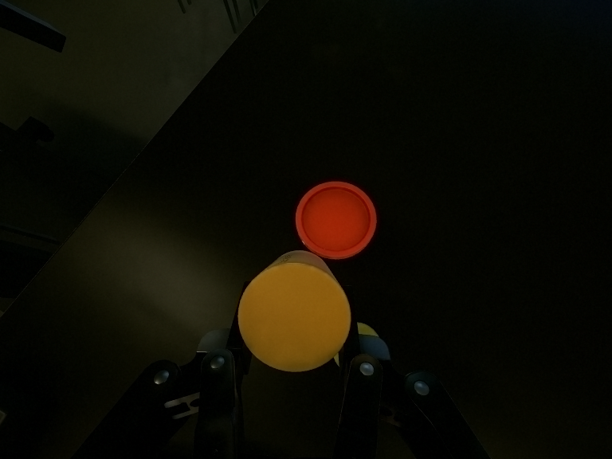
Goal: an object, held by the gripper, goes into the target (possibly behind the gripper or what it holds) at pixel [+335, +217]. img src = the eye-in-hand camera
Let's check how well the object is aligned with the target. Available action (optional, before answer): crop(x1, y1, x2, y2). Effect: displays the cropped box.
crop(130, 100, 480, 450)
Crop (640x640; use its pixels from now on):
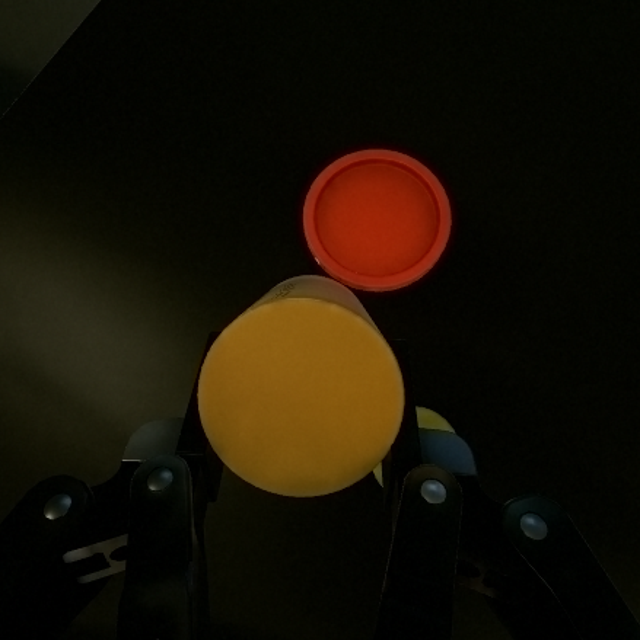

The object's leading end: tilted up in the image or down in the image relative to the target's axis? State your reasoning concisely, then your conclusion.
Leading end at (310, 332)
50 mm back along its center line: (301, 396)
If it were straight, that would be at (293, 304)
The difference has a component of 90.3 px down in the image
At about 4.48 px/mm, that's 90.3 / 4.48 = 20.2 mm
Its rear end leans asin(20.2 / 50) = 24° that way, so its leading end points up in the image
Final answer: up

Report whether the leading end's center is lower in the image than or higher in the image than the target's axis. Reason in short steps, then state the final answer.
Leading end at (310, 332), target at (376, 215)
Gap along the axis ≈ 11.5 mm
Pushed straight in, it lands at (313, 336)
Its miss has a component of 120.6 px down in the image
Scale that way ≈ 2.75 px/mm
Offset = 120.6 / 2.75 = 43.9 mm
Final answer: lower

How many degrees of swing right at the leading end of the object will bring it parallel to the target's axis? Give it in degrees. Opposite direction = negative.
2

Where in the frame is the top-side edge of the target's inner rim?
(374, 158)

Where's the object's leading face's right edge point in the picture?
(369, 331)

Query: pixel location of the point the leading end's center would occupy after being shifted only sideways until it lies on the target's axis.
(378, 203)
